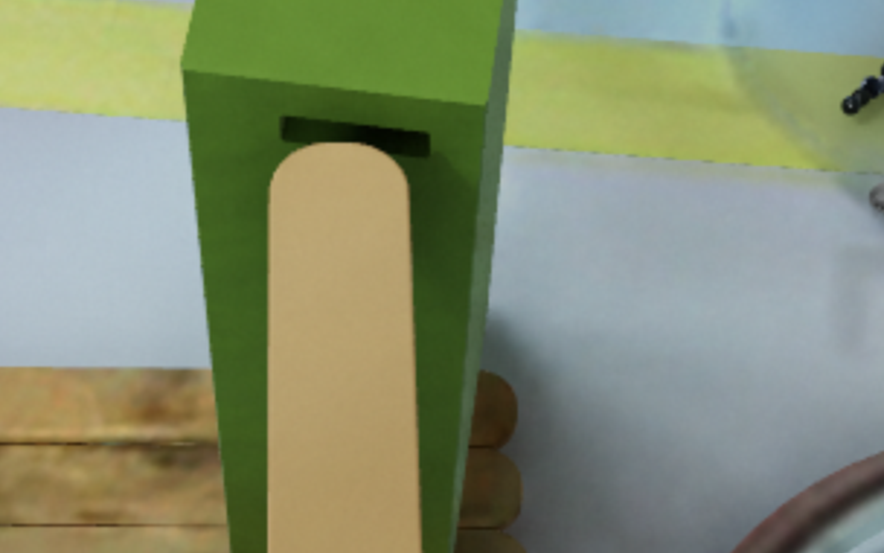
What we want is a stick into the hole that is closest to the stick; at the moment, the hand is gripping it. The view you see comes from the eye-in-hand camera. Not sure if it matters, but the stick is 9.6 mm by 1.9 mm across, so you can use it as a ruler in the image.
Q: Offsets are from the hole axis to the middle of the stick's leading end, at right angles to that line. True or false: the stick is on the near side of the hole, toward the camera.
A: True
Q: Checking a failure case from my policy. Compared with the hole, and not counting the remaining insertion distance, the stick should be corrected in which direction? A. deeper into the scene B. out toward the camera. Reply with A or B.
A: A
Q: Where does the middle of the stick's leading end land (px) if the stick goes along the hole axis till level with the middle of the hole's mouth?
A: (347, 101)
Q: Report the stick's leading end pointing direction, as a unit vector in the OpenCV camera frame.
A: [-0.01, -0.84, 0.55]
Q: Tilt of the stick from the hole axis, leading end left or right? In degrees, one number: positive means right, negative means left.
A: -9
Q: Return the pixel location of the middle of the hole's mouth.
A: (354, 136)
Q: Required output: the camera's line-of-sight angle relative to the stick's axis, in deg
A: 54 deg
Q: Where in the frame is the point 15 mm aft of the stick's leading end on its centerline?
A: (341, 333)
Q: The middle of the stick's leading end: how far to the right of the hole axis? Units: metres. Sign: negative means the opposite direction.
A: -0.0010
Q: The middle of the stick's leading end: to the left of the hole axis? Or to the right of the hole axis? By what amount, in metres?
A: Left, 0.0010 m
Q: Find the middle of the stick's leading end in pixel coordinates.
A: (338, 149)
